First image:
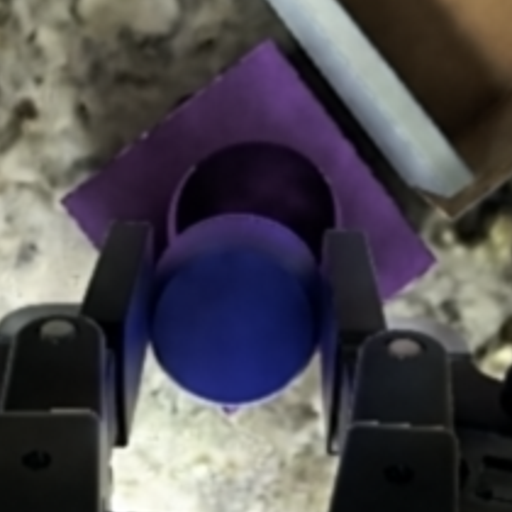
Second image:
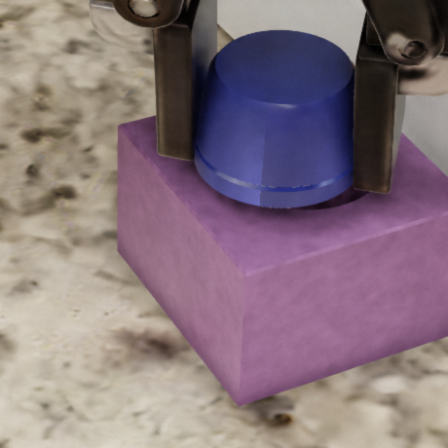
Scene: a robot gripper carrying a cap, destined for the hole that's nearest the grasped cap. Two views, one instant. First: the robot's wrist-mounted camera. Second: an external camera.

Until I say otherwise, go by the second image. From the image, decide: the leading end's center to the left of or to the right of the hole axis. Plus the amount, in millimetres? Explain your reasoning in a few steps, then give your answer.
Leading end at (278, 162), hole at (301, 160)
Gap along the axis ≈ 7.6 mm
Pushed straight in, it lands at (276, 194)
Its miss has a component of 22.7 px to the left
Scale that way ≈ 5.18 px/mm
Offset = 22.7 / 5.18 = 4.4 mm
Final answer: Left, 4.4 mm
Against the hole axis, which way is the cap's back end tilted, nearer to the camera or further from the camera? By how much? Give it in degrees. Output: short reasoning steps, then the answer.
If it were straight, the cap would be seen about 55° from end-on
It's seen about 54° from end-on
Its back end leans 55 - 54 = 1° nearer to the camera, so its leading end points further from the camera
Final answer: Nearer, 1°
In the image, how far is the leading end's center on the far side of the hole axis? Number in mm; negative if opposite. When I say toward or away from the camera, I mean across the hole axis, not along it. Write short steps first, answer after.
Leading end at (278, 162), hole at (301, 160)
Gap along the axis ≈ 7.6 mm
Pushed straight in, it lands at (276, 194)
Its miss has a component of 35.5 px nearer to the camera
Scale that way ≈ 3.01 px/mm
Offset = 35.5 / 3.01 = 11.8 mm
Final answer: -11.8
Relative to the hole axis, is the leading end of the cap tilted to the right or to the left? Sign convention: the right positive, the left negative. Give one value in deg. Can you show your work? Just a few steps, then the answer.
Leading end at (278, 162)
20 mm back along its center line: (283, 73)
If it were straight, that would be at (283, 72)
The difference has a component of 0.3 px to the left
At about 5.48 px/mm, that's 0.3 / 5.48 = 0.1 mm
Its back end leans asin(0.1 / 20) = 0° that way
Final answer: 0
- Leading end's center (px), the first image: (236, 299)
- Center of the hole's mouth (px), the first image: (254, 227)
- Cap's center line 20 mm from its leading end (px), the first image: (232, 327)
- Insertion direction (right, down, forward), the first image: [0.04, -0.05, 1.00]
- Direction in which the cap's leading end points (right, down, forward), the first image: [0.04, -0.06, 1.00]
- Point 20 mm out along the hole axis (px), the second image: (307, 74)
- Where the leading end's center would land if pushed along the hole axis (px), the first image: (238, 291)
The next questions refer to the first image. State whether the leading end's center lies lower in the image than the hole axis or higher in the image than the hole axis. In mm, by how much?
Lower, 12.2 mm
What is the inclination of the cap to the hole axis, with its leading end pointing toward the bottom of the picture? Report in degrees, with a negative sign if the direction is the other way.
-1
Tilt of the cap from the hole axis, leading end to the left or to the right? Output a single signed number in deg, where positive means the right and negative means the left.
0
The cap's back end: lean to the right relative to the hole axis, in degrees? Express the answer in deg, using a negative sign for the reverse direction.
0
